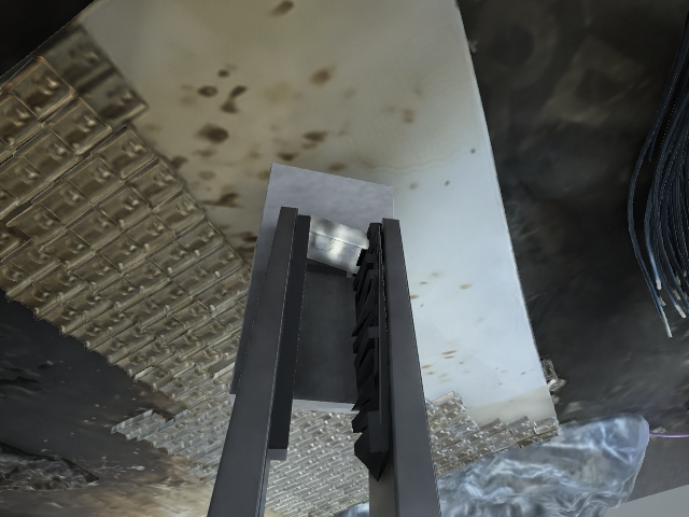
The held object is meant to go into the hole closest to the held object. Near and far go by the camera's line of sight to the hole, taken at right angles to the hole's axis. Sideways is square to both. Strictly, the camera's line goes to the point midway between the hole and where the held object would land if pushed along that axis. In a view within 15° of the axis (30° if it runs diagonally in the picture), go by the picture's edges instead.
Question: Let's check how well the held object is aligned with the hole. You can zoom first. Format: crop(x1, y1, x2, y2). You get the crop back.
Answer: crop(260, 200, 390, 330)
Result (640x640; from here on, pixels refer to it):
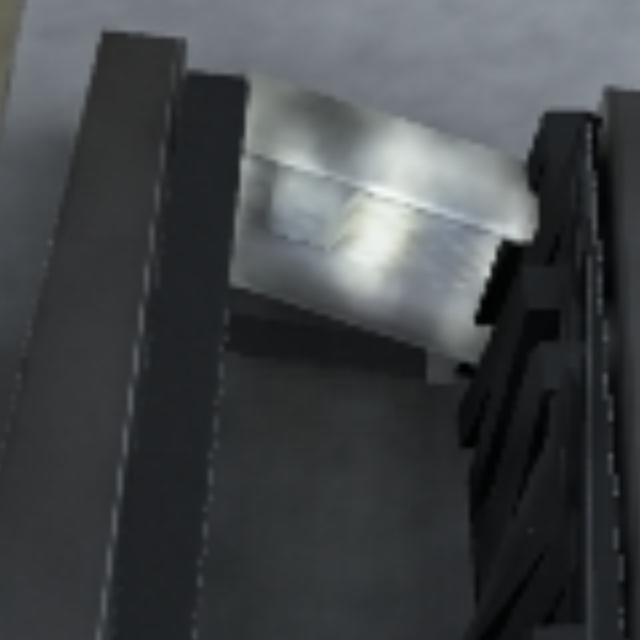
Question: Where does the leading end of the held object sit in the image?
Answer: [353, 294]
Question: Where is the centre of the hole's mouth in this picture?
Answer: [308, 312]
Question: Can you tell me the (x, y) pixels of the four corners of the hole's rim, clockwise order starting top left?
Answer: [159, 239], [461, 286], [457, 386], [146, 340]
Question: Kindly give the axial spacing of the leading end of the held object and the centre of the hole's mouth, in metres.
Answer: 0.006 m
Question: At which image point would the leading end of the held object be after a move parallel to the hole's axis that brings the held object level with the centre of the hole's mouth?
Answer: [329, 346]
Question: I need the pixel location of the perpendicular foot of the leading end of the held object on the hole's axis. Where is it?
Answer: [331, 259]
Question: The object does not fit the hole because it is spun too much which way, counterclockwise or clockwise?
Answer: clockwise
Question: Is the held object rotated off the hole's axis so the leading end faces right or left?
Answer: right
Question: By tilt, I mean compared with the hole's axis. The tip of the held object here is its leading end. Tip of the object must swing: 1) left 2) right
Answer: 1
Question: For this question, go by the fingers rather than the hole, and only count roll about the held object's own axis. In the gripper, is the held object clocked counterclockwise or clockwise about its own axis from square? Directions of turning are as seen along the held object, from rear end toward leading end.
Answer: clockwise
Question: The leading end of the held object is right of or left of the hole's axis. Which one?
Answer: right
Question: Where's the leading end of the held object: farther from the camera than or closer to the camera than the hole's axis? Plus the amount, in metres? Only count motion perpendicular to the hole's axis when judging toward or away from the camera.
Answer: closer, 0.001 m
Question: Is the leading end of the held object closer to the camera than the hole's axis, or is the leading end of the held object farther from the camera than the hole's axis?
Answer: closer
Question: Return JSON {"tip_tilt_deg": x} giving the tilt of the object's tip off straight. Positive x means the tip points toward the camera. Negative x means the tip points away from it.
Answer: {"tip_tilt_deg": 3.5}
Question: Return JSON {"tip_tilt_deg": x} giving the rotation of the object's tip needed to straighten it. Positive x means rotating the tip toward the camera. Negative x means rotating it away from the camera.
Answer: {"tip_tilt_deg": -3.5}
